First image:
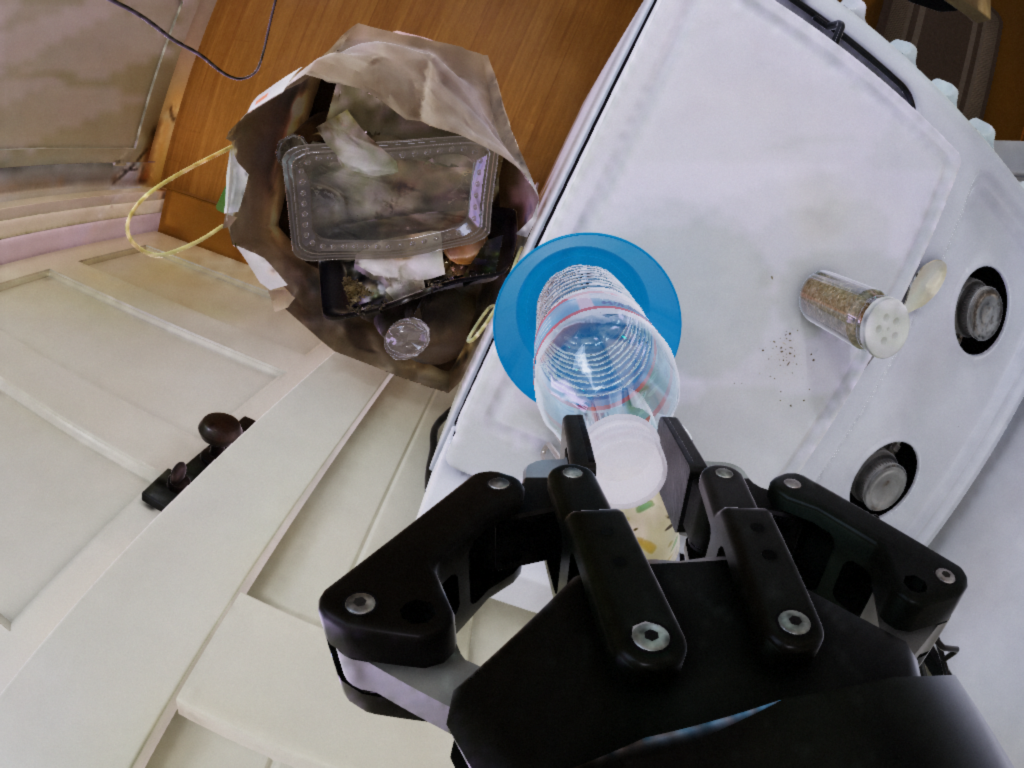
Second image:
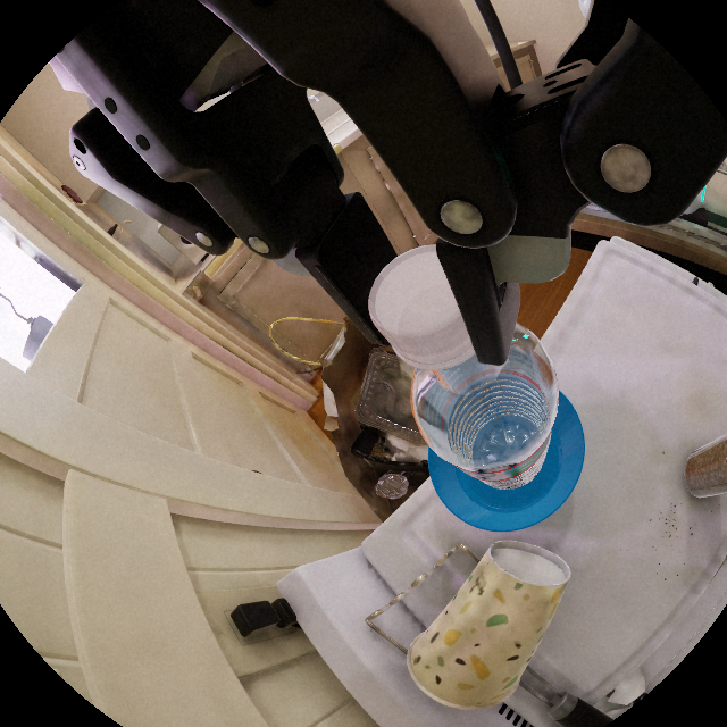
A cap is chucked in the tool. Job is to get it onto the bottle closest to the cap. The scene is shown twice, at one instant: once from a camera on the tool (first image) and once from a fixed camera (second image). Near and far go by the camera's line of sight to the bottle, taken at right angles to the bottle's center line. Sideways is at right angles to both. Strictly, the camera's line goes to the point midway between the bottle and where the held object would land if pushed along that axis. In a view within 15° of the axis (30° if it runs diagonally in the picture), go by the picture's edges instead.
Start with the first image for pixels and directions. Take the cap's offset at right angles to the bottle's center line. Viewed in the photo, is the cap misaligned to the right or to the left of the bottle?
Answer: Left
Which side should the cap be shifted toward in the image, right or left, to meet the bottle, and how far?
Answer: Right, 3.1 mm
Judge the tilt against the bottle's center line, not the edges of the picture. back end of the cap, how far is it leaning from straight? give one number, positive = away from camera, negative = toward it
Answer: +2°
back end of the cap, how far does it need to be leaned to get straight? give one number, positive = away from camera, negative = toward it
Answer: -2°
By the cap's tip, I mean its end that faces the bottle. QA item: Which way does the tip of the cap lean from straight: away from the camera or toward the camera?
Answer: The tip leans 2° toward the camera.
